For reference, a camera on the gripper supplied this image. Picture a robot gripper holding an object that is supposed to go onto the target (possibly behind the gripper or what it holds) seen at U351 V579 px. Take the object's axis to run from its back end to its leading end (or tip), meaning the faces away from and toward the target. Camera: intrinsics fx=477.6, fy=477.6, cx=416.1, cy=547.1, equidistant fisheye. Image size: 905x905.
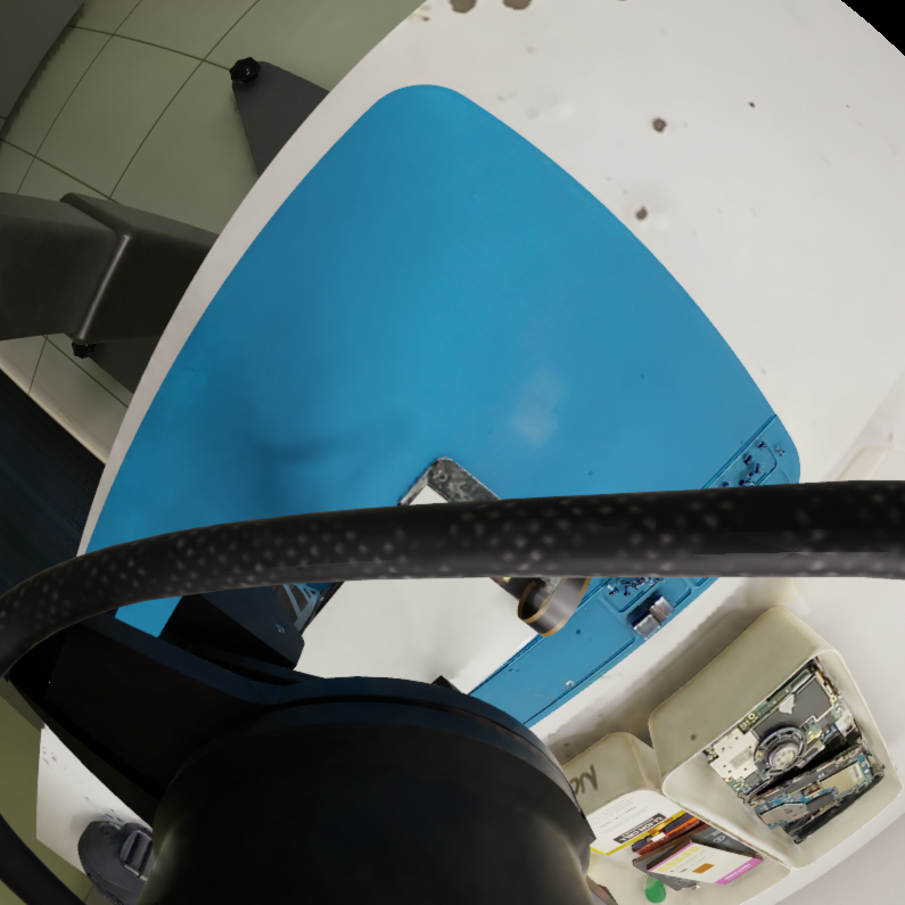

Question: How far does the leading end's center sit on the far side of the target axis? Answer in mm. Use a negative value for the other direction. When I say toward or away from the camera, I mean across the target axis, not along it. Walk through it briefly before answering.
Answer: Leading end at (407, 638), target at (351, 579)
Gap along the axis ≈ 1.0 mm
Pushed straight on, it lands at (408, 637)
Its miss has a component of 36.3 px further from the camera
Scale that way ≈ 2.24 px/mm
Offset = 36.3 / 2.24 = 16.2 mm
So: 16.2

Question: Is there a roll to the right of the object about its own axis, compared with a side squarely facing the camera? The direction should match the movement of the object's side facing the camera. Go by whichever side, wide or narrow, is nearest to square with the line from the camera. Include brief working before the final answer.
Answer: Across its leading end, its midline runs from (332, 584) to (477, 685)
Square to the camera, that would run from (317, 619) to (498, 654)
So it's rolled about 29° to the right
So: yes

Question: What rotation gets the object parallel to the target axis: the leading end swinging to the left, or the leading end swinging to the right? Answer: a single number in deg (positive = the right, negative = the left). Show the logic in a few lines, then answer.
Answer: Leading end at (407, 638)
10 mm back along its center line: (404, 654)
If it were straight, that would be at (404, 654)
The difference has a component of 0.2 px to the right
At about 2.75 px/mm, that's 0.2 / 2.75 = 0.1 mm
Its back end leans asin(0.1 / 10) = 1° that way, so its leading end points to the left
So: 1

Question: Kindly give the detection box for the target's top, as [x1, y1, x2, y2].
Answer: [57, 64, 816, 839]

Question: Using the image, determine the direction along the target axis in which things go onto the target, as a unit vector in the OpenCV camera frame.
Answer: [0.11, -0.41, 0.91]

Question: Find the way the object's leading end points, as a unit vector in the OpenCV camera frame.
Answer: [0.10, -0.41, 0.91]
